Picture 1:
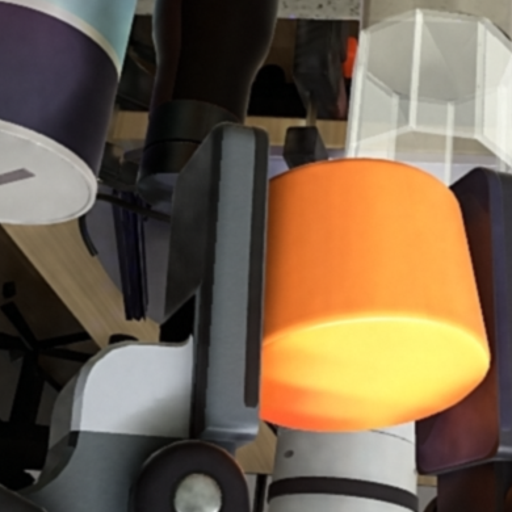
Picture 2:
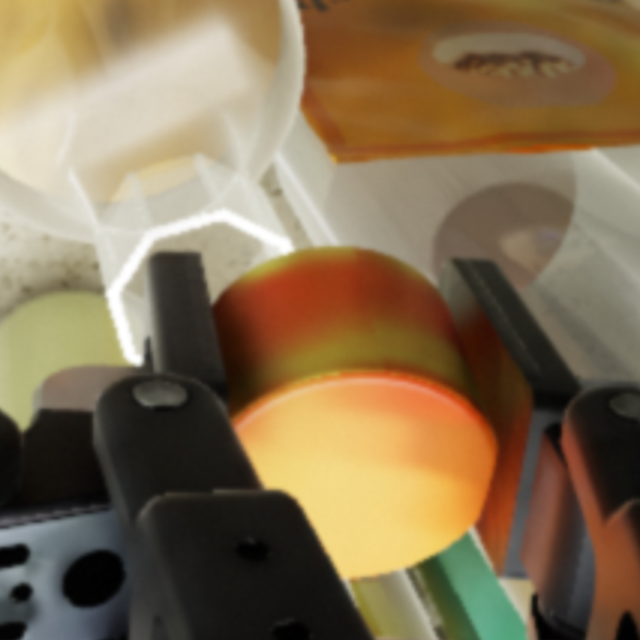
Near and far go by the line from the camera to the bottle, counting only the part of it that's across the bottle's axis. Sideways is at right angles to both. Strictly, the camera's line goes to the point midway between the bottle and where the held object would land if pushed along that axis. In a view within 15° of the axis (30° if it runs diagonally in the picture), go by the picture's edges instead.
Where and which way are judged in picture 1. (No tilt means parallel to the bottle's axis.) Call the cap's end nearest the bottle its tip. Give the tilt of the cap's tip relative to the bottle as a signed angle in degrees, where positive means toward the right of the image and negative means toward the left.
-10°
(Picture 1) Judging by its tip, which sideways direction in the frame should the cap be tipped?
Right
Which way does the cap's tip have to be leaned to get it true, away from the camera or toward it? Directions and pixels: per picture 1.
Toward
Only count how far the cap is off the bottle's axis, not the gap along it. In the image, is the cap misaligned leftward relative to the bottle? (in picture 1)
Yes
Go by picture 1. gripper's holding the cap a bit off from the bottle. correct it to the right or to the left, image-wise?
to the right
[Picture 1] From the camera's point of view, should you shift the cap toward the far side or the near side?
The far side
